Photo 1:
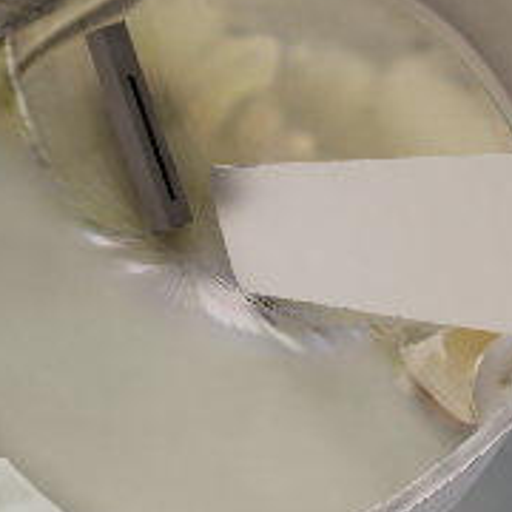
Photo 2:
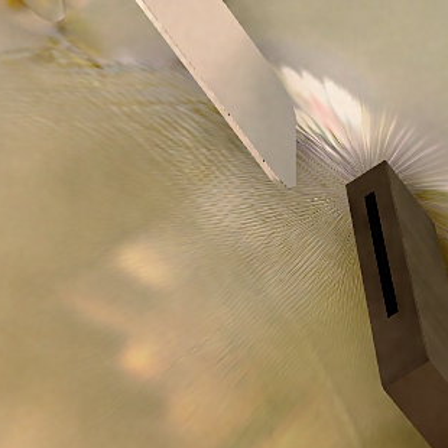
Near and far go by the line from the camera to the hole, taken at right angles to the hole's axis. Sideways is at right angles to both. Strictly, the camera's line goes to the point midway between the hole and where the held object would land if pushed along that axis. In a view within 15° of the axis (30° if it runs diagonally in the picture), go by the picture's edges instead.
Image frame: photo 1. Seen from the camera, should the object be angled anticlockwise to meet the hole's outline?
Yes

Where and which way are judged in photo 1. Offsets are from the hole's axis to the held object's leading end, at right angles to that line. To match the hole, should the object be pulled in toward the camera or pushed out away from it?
Pulled in

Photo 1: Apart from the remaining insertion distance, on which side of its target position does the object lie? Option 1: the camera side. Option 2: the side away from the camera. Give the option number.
2

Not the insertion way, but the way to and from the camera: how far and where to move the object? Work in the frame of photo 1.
16 mm closer to the camera

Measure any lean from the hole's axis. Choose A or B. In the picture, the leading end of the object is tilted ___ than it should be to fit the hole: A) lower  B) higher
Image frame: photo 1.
B

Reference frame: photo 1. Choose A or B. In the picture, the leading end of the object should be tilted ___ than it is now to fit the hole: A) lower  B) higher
A

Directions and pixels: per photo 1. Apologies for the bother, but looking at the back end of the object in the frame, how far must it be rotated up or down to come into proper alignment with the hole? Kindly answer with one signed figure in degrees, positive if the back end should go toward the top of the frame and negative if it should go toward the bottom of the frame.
+3°

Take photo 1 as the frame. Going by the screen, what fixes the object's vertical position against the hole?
Bring it higher

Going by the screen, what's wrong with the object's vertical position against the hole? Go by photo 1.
It's low

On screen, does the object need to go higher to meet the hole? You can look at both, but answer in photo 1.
Yes
